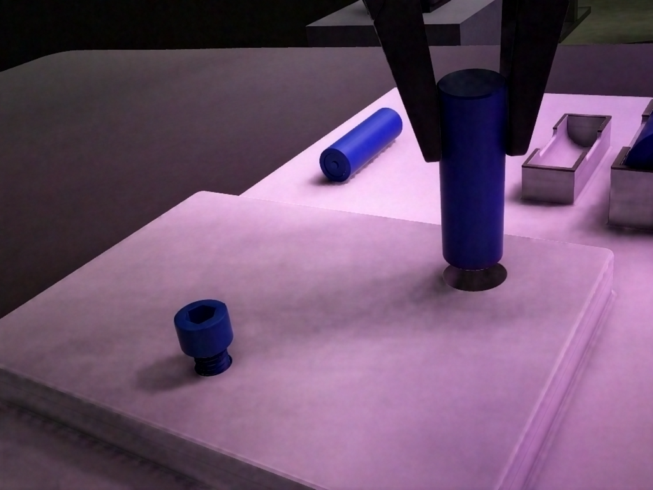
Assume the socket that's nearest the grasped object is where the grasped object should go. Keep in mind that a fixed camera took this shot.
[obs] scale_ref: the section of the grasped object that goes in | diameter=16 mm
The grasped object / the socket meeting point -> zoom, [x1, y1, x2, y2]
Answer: [293, 50, 653, 410]
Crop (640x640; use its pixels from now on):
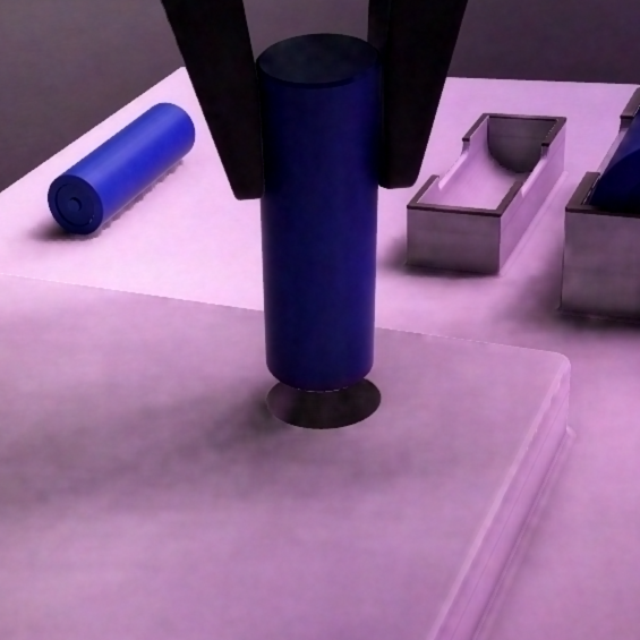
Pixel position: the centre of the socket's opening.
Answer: (322, 397)
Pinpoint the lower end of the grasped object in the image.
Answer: (319, 361)
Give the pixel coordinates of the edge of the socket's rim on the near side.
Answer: (324, 428)
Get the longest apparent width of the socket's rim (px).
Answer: 113 px
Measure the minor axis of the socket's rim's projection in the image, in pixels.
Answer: 58 px
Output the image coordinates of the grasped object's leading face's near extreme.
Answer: (320, 394)
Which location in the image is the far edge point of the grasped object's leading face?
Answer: (318, 329)
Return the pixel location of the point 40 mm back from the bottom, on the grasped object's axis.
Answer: (317, 123)
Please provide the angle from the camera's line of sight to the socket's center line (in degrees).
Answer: 58 deg
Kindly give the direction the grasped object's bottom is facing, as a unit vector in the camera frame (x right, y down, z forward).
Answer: [0.13, 0.80, 0.59]
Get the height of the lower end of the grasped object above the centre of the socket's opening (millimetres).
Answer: 5 mm
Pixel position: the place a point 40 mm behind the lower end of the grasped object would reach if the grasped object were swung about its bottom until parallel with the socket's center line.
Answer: (307, 107)
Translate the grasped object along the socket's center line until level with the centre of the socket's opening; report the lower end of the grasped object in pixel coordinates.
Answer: (320, 389)
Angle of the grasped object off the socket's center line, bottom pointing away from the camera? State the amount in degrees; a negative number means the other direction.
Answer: +8
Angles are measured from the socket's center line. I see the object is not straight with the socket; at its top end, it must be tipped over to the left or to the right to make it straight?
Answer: It must be tipped to the left.
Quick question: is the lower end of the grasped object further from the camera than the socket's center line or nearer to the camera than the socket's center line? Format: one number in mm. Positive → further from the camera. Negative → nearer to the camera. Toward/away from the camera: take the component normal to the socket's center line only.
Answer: +2
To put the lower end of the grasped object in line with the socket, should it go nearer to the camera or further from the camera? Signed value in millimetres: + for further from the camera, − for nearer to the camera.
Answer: -2
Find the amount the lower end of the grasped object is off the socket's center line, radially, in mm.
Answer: 2 mm
